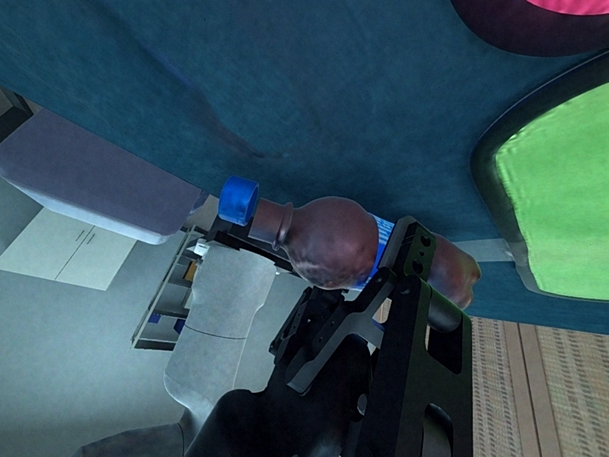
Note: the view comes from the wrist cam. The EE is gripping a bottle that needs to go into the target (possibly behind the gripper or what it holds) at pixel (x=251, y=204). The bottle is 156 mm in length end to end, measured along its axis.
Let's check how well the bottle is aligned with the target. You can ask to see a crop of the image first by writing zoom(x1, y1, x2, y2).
zoom(200, 110, 400, 310)
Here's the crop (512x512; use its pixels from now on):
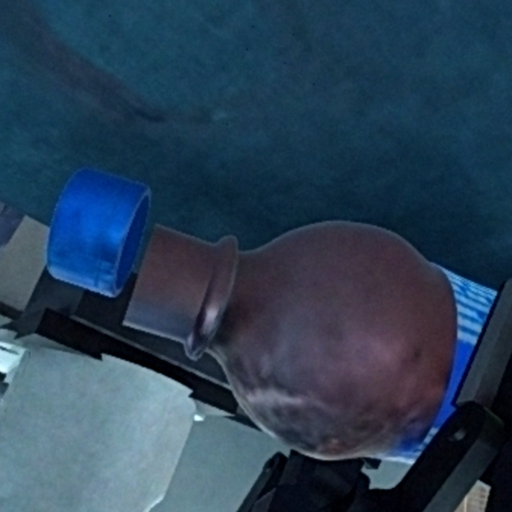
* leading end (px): x=137, y=273
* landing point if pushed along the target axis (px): x=117, y=266
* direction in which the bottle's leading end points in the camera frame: [-0.92, -0.31, -0.23]
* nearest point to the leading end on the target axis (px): x=150, y=248
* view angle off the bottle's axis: 88°
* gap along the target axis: 4.8 mm
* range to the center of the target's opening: 13.4 cm
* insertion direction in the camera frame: [-0.94, -0.31, -0.14]
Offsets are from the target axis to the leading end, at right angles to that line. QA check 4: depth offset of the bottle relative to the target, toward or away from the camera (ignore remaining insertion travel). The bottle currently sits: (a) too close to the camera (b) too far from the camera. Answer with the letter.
a
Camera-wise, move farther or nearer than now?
Farther
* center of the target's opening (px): x=132, y=242
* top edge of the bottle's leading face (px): x=154, y=223
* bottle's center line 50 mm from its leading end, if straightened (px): x=330, y=336
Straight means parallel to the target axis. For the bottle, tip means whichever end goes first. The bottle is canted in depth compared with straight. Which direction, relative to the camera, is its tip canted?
Toward the camera
